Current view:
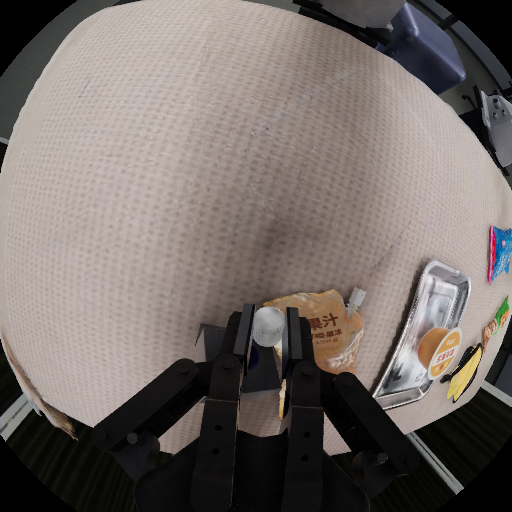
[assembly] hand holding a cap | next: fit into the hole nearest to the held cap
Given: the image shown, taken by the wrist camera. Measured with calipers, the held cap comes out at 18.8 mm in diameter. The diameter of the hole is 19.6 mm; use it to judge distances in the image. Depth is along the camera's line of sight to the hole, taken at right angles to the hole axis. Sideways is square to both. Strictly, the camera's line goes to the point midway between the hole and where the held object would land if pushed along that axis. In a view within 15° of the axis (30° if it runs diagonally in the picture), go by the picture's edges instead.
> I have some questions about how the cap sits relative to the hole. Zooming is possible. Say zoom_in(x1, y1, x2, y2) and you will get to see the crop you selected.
zoom_in(220, 290, 320, 390)
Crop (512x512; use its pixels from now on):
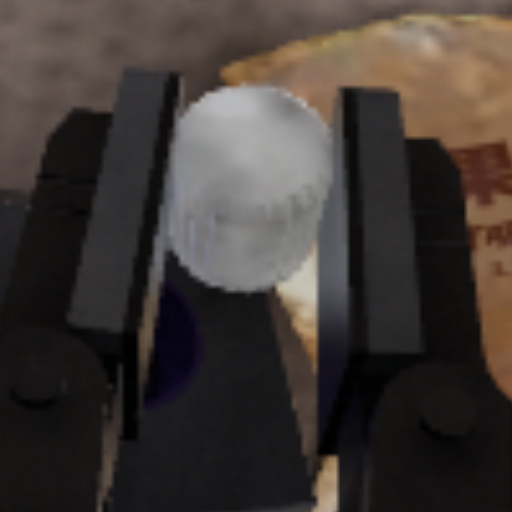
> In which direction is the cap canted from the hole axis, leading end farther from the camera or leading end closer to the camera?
Farther
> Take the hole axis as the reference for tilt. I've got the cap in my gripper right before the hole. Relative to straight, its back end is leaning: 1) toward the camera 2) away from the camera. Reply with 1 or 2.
1
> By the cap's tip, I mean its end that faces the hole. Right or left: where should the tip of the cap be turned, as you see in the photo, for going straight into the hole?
left
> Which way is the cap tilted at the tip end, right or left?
Right
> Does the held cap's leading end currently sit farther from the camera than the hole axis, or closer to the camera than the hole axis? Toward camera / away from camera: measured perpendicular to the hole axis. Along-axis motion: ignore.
Farther
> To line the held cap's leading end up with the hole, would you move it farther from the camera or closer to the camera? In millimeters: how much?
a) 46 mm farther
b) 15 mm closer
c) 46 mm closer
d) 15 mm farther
b
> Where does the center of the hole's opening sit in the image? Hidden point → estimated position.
(127, 332)
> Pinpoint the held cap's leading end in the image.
(242, 229)
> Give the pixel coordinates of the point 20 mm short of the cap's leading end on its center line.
(254, 145)
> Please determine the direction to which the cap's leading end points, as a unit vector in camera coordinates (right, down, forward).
[-0.03, 0.76, 0.65]
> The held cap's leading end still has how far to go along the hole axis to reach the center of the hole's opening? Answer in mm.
14 mm
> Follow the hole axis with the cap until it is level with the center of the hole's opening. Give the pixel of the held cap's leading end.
(197, 274)
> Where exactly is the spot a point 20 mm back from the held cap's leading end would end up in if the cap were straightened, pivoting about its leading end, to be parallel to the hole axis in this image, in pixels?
(317, 149)
